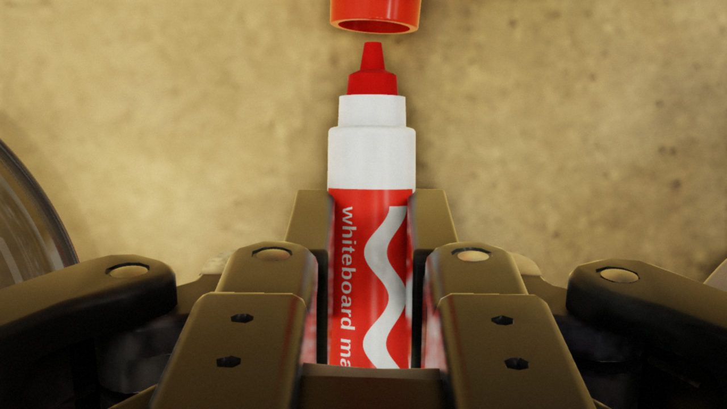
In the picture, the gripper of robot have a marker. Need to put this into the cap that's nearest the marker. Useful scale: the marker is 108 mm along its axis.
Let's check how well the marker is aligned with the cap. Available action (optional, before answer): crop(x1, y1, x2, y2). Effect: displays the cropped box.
crop(250, 0, 540, 290)
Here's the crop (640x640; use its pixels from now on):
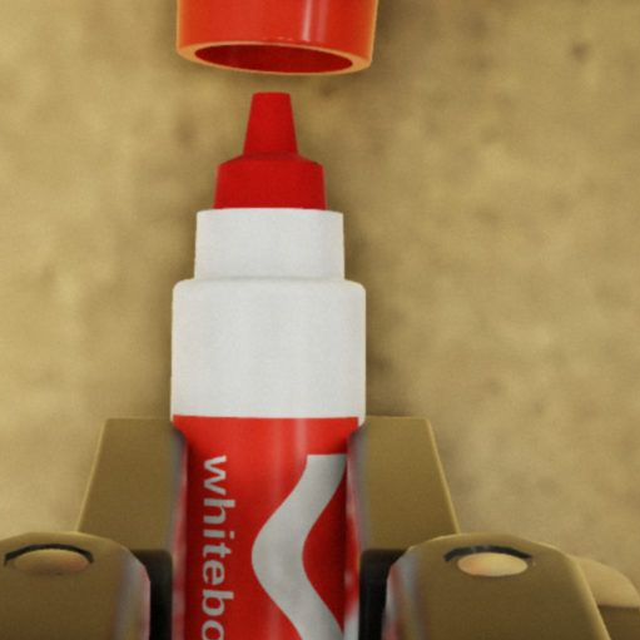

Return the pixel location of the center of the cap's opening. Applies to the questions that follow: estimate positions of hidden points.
(273, 59)

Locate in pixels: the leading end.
(271, 94)

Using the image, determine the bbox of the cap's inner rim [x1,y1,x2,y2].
[193, 44, 353, 72]

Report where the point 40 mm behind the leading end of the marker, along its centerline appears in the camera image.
(266, 566)

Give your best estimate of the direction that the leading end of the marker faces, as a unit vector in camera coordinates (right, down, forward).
[0.01, -1.00, -0.05]

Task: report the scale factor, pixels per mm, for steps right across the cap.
11.9

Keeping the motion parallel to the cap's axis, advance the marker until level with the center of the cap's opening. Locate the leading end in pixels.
(273, 60)

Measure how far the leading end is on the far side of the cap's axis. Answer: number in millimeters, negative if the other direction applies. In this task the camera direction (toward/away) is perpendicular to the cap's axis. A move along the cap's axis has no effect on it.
1

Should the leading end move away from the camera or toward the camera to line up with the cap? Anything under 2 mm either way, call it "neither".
neither

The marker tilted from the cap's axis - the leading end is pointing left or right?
left

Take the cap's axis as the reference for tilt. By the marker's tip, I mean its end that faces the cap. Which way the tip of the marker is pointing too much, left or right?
It points too much to the left.
